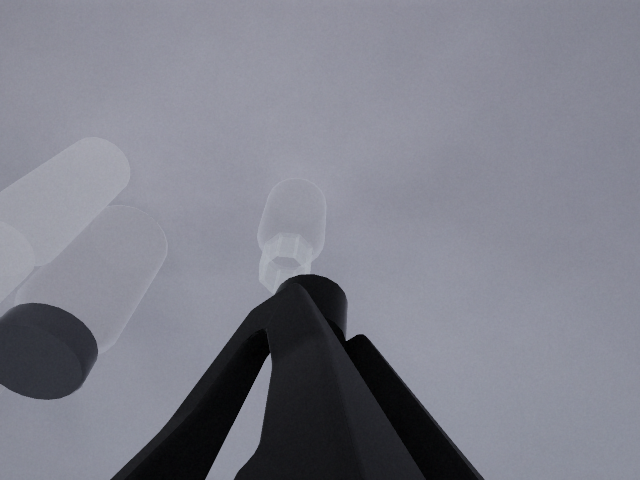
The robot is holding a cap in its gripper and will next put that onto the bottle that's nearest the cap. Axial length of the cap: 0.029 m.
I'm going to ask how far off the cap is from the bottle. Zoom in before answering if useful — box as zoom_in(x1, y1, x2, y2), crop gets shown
zoom_in(200, 170, 400, 370)
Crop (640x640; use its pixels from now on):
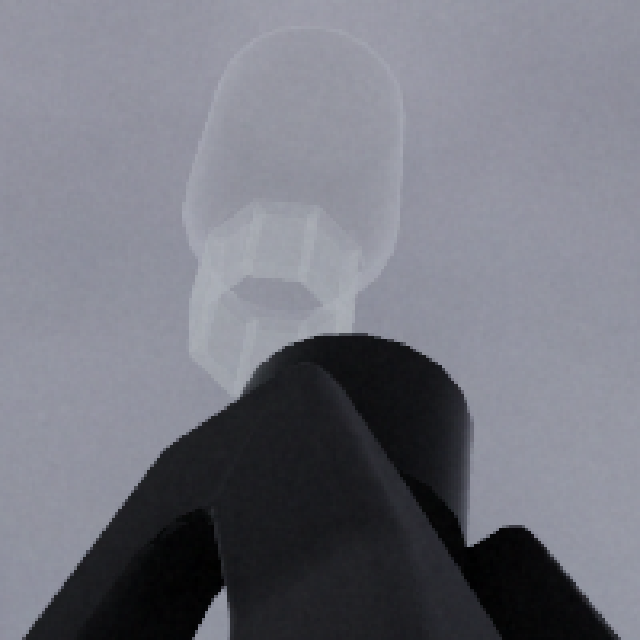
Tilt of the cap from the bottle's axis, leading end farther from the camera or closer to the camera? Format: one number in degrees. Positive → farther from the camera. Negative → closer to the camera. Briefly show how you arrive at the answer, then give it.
Leading end at (355, 423)
10 mm back along its center line: (341, 515)
If it were straight, that would be at (348, 507)
The difference has a component of 9.9 px farther from the camera
At about 10.77 px/mm, that's 9.9 / 10.77 = 0.9 mm
Its rear end leans asin(0.9 / 10) = 5° that way, so its leading end points closer to the camera
Final answer: -5
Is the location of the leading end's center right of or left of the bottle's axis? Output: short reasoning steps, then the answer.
Leading end at (355, 423), bottle at (269, 334)
Gap along the axis ≈ 6.8 mm
Pushed straight on, it lands at (359, 373)
Its miss has a component of 94.5 px right
Scale that way ≈ 12.3 px/mm
Offset = 94.5 / 12.3 = 7.7 mm
Final answer: right
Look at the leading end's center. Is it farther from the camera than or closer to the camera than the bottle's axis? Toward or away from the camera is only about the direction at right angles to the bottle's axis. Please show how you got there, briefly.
Leading end at (355, 423), bottle at (269, 334)
Gap along the axis ≈ 6.8 mm
Pushed straight on, it lands at (359, 373)
Its miss has a component of 28.1 px farther from the camera
Scale that way ≈ 10.19 px/mm
Offset = 28.1 / 10.19 = 2.8 mm
Final answer: farther
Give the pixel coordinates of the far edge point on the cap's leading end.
(342, 507)
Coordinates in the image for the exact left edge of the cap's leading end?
(238, 405)
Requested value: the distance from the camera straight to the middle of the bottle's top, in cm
12.5 cm
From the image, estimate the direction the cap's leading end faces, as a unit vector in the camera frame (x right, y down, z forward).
[0.09, -0.56, 0.82]
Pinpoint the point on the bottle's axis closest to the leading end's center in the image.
(260, 382)
